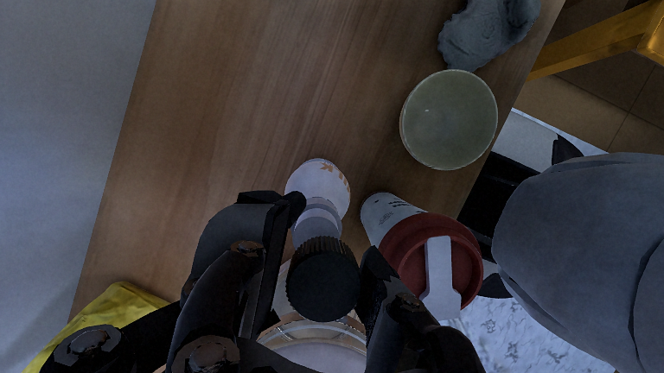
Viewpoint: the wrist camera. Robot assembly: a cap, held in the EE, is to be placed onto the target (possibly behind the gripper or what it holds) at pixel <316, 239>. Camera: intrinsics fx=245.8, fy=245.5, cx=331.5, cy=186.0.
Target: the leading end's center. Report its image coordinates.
(323, 267)
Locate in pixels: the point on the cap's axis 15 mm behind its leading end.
(324, 283)
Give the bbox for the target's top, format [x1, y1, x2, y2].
[292, 216, 339, 261]
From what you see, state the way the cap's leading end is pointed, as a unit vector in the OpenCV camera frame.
[-0.06, -0.11, 0.99]
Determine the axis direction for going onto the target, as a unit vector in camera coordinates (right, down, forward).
[-0.05, -0.17, 0.98]
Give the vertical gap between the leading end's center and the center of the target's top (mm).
20.9 mm
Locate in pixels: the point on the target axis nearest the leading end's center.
(315, 255)
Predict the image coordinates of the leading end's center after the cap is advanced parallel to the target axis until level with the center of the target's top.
(322, 249)
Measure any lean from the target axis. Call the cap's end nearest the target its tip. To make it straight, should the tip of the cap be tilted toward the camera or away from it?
The tip should be tilted 4° toward the camera.
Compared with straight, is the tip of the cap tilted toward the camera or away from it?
The tip is tilted 4° away from the camera.
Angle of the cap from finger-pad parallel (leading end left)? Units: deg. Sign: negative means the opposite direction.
0
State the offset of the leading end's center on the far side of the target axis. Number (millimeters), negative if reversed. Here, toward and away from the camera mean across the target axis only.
+5.9
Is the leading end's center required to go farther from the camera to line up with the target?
no
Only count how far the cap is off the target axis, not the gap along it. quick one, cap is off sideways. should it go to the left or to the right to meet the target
to the left
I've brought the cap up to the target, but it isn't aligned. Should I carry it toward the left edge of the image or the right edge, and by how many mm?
The left edge, 3.7 mm
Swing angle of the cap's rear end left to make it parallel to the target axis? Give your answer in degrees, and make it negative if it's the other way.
+1
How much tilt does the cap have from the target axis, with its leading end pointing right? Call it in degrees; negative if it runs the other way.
-1
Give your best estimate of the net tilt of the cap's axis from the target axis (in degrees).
4°
